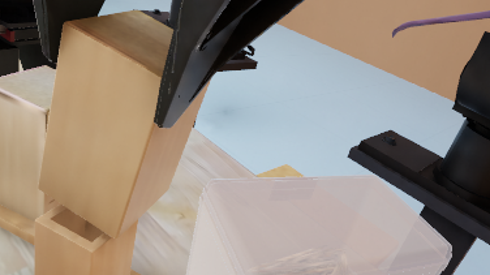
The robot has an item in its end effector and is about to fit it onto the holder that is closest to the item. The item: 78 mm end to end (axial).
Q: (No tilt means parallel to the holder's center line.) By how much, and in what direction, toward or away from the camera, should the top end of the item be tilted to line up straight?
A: 7° away from the camera

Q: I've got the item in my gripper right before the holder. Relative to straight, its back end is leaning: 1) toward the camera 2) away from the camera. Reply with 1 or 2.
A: 1

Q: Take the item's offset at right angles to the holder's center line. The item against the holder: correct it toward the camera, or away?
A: toward the camera

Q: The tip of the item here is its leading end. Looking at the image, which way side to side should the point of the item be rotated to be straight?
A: Right

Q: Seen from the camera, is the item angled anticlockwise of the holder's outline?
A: Yes

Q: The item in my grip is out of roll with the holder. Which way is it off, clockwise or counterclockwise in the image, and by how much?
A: Counterclockwise, by 3°.

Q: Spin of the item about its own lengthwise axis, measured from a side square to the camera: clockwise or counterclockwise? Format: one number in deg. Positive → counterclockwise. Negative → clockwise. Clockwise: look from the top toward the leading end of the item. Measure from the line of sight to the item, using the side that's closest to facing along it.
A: -28
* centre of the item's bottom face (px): (108, 188)
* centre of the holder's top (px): (89, 216)
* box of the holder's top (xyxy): [32, 186, 140, 253]
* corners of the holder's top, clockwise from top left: (32, 219), (87, 186), (140, 214), (92, 253)
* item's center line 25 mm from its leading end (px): (119, 148)
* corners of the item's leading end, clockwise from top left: (35, 188), (102, 147), (169, 189), (116, 240)
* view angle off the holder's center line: 49°
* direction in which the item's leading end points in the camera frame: [-0.38, 0.78, 0.49]
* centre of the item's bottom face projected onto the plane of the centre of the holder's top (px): (107, 200)
